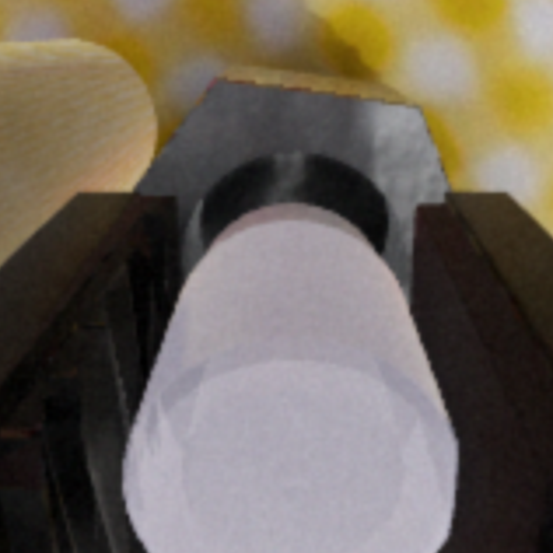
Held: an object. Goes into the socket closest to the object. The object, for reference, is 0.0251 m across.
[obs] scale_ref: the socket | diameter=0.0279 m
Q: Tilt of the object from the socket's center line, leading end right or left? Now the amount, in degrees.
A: 0°

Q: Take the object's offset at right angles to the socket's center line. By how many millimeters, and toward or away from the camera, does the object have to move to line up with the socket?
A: 3 mm toward the camera.

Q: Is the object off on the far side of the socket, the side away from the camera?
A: Yes
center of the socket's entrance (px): (294, 263)
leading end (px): (291, 296)
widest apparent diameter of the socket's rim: 224 px
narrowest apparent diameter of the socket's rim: 213 px
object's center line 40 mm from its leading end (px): (292, 467)
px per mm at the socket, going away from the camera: 7.7
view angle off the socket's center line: 17°
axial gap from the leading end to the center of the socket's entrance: 3 mm
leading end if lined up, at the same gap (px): (294, 270)
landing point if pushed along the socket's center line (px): (291, 288)
